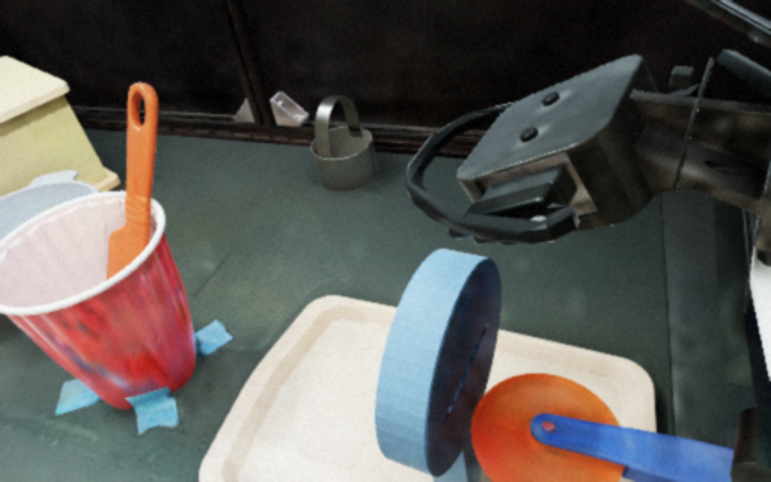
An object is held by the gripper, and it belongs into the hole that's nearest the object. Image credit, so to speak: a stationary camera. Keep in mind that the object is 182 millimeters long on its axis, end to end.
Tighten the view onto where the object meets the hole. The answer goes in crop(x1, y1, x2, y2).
crop(450, 162, 770, 482)
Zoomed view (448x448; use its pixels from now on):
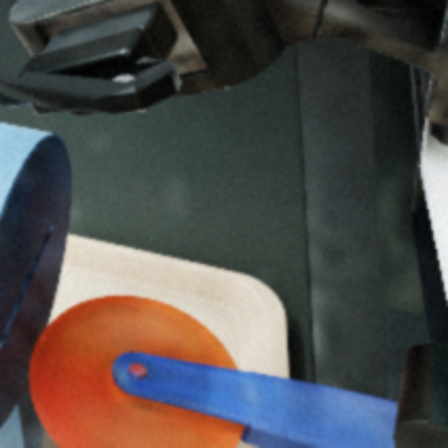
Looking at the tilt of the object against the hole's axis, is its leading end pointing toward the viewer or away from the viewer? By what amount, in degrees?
Toward, 3.2 degrees
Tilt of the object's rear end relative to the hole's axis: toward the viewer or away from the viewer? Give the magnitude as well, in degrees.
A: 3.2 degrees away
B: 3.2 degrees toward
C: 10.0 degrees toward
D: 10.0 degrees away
A
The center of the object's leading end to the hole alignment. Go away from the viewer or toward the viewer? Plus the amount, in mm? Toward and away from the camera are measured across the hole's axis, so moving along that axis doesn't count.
Can't tell exactly from this view: probably between 28.0 mm toward and 17.0 mm toward. A closer look or another angle would help.
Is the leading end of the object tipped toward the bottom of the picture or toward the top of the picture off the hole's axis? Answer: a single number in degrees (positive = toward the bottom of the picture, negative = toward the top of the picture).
-3.1
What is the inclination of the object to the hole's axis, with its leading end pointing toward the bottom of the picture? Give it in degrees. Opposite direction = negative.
-3.1
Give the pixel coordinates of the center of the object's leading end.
(35, 346)
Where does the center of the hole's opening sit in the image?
(26, 284)
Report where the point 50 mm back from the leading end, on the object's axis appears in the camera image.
(207, 411)
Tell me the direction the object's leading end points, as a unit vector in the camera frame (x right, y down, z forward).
[-0.89, -0.25, 0.37]
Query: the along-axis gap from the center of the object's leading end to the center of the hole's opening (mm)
2.1 mm
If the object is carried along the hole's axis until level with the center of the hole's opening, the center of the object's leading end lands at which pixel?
(28, 344)
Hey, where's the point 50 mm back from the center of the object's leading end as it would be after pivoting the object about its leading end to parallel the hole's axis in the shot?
(209, 401)
